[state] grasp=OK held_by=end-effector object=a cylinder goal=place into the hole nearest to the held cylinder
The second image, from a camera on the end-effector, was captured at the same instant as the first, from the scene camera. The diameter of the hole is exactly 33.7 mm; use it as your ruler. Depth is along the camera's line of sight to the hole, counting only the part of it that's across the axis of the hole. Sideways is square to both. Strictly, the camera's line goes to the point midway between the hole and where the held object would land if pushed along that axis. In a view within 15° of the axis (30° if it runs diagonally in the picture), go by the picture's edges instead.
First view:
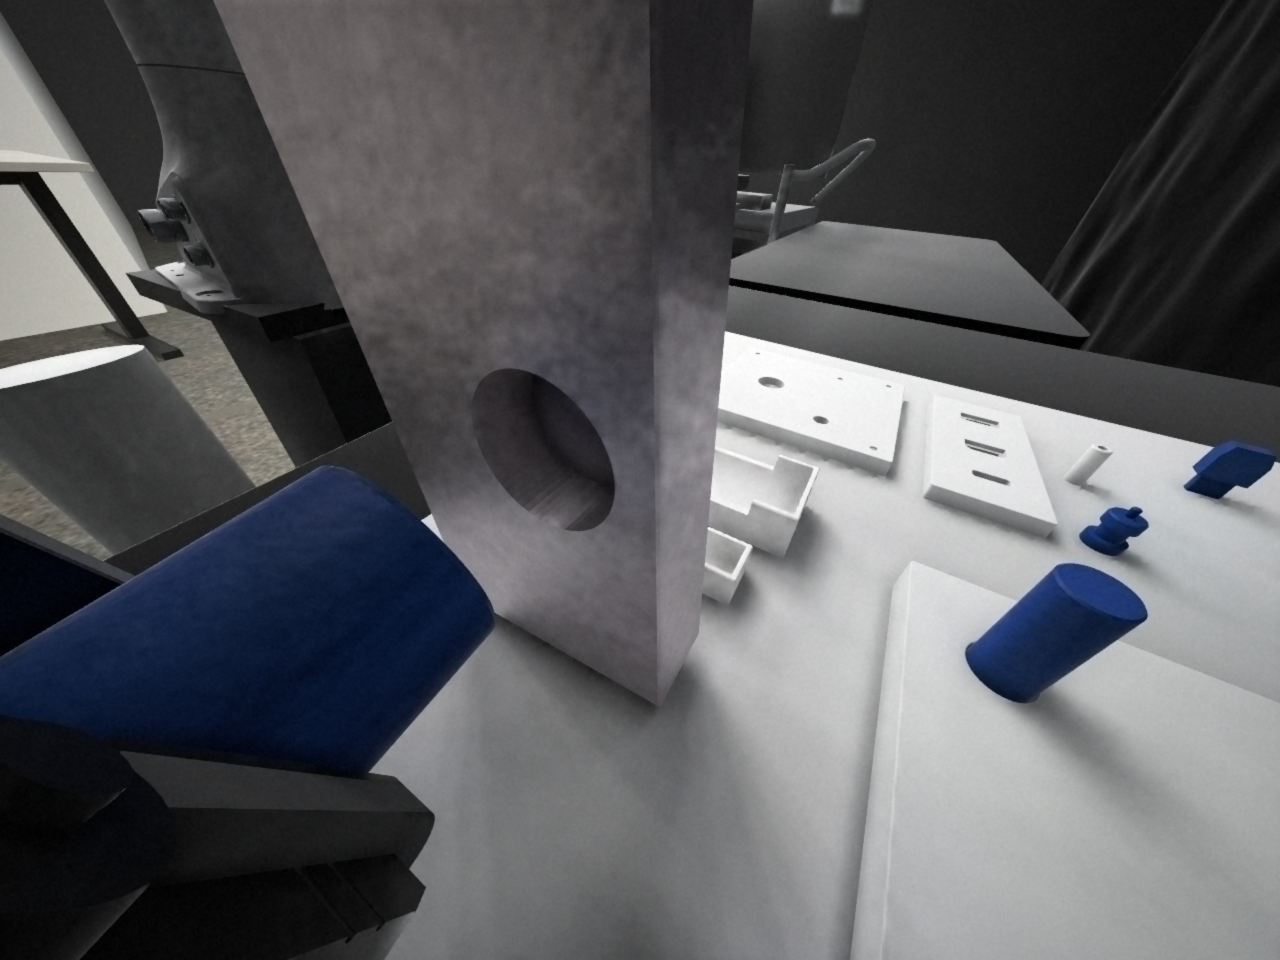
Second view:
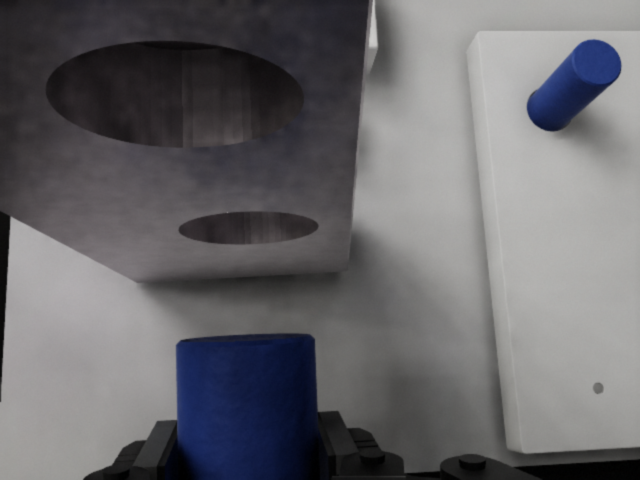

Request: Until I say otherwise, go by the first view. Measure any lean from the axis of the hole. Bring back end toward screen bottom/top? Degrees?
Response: Toward screen top, 5°

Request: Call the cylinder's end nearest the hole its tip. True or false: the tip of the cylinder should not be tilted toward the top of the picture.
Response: True

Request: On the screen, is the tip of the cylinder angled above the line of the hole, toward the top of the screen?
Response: Yes

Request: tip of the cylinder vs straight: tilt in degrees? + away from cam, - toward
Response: -5°

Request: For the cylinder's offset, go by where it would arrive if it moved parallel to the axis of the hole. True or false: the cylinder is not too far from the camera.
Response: False

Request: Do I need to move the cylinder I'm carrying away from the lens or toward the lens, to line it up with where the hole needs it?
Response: I need to move it toward the lens.

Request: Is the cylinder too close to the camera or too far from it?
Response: Too far

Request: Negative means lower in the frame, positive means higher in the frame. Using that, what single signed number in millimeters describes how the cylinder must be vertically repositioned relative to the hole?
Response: +0.8 mm

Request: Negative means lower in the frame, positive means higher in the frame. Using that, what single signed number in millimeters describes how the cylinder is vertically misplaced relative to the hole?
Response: -0.8 mm

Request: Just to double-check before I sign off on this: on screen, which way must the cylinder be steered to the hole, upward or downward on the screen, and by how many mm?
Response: Upward, 0.8 mm
